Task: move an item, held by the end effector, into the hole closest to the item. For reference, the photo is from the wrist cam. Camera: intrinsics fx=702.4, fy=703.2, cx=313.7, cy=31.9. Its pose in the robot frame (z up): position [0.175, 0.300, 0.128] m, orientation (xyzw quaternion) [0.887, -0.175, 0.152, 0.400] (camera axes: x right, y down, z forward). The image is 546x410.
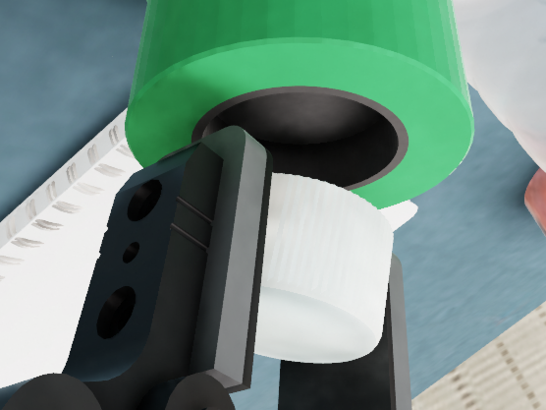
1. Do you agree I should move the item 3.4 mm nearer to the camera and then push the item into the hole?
No. Tilt the item's back end 10.1 degrees to the right, pivoting on its leading end. Then make that move, and slide it straight in.
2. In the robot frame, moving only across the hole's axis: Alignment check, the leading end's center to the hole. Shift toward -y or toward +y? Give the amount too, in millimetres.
+y, 3.3 mm
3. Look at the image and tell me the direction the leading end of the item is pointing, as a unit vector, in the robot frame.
[0.55, -0.07, -0.83]
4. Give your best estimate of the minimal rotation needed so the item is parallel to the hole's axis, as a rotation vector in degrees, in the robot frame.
[4, 10, 2]
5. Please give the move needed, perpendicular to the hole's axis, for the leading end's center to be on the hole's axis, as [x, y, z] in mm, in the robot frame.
[1.1, 3.3, 0.5]
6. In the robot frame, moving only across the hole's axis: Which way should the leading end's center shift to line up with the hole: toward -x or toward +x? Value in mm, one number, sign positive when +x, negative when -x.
+1.1
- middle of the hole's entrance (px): (300, 147)
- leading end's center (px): (297, 222)
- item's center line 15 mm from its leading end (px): (279, 310)
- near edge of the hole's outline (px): (300, 92)
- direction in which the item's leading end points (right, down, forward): [0.17, -0.74, 0.65]
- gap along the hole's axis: 12.5 mm
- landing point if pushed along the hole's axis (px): (297, 157)
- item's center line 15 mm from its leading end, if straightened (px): (296, 313)
